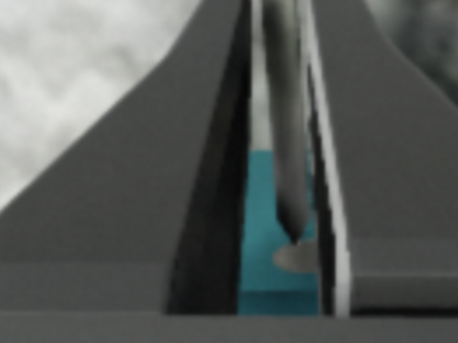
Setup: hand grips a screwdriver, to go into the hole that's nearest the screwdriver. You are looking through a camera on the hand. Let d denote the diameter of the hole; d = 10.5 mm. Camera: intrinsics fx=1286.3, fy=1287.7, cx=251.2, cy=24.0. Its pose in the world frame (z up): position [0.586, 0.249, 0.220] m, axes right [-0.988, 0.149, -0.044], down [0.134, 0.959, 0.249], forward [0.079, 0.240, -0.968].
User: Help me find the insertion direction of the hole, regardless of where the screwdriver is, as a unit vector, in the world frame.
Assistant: [0.07, 1.00, 0.00]

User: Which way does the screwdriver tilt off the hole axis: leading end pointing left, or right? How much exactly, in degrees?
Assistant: 0°

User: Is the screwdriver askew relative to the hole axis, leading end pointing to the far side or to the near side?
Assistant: far side

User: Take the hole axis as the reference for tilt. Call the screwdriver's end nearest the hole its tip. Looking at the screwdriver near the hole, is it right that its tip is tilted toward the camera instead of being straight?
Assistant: No

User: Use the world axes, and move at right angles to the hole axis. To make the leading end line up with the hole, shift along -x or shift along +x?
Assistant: -x

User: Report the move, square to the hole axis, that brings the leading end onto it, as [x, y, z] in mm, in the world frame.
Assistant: [-2.3, 0.2, 0.4]

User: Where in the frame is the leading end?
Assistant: (295, 242)

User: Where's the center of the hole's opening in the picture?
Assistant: (312, 255)

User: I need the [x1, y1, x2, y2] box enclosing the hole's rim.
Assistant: [277, 241, 346, 270]

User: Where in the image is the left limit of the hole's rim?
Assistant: (276, 258)

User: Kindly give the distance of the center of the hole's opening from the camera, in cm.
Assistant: 19.8 cm

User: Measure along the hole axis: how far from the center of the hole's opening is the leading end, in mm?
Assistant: 2 mm

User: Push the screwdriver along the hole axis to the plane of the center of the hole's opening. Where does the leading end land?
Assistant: (296, 255)
